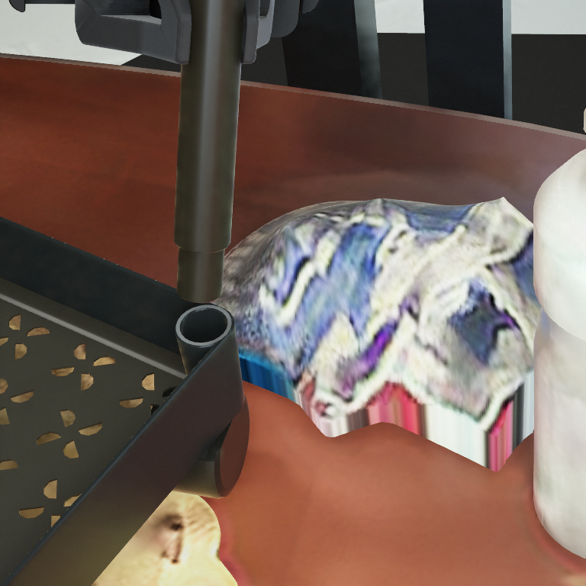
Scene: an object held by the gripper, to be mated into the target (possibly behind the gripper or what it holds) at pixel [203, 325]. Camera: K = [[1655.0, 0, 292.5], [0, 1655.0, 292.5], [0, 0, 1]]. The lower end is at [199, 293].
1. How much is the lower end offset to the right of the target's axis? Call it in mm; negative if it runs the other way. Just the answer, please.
0.5

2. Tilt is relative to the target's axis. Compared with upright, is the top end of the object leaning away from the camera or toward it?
away

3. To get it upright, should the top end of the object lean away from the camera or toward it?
toward

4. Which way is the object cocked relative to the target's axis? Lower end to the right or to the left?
left

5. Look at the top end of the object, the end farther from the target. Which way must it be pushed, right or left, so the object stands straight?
Left
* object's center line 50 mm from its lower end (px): [207, 136]
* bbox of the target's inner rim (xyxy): [180, 308, 226, 341]
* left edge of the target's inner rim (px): [181, 329]
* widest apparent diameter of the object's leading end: 45 px
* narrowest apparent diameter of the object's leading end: 20 px
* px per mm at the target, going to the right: 3.3
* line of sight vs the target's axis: 45°
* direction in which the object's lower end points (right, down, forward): [-0.07, 0.90, 0.44]
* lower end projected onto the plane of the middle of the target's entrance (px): [205, 324]
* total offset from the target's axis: 0.5 mm
